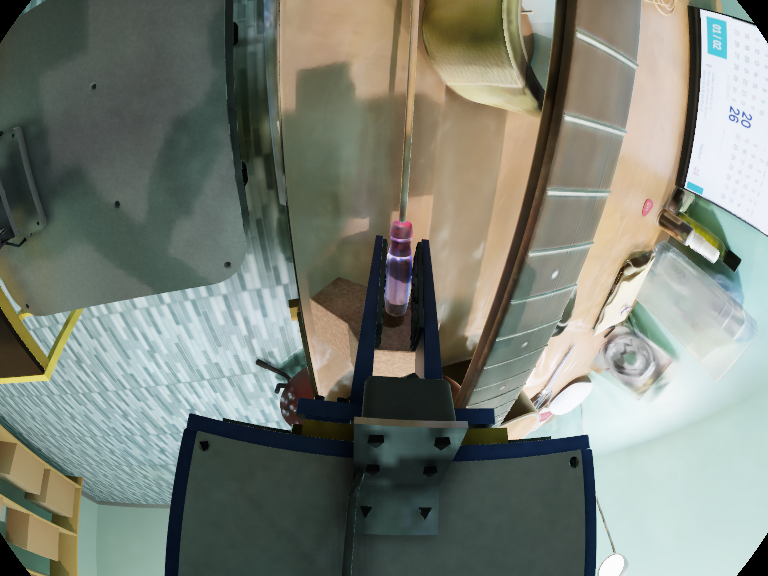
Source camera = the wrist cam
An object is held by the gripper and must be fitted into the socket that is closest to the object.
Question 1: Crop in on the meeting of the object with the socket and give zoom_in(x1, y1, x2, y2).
zoom_in(320, 210, 460, 350)
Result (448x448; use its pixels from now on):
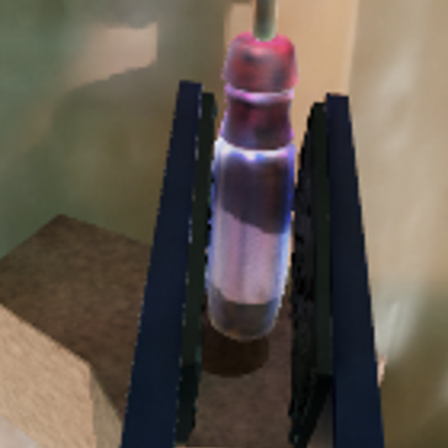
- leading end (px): (242, 325)
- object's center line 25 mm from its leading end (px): (251, 209)
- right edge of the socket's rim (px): (270, 349)
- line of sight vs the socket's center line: 46°
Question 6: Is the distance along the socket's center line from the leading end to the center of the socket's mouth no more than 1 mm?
yes
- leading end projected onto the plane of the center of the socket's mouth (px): (242, 328)
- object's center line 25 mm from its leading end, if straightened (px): (248, 219)
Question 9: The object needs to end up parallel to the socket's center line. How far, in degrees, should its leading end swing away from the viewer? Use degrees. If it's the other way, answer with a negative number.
8
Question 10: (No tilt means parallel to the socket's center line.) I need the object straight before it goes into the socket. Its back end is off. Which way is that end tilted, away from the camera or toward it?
Away from the camera.
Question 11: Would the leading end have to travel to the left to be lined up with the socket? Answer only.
yes
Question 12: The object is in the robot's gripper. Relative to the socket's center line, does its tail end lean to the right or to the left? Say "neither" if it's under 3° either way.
neither
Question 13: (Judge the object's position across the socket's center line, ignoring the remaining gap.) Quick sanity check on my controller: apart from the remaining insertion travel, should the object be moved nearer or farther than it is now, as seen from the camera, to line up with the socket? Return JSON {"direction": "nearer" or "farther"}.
{"direction": "nearer"}
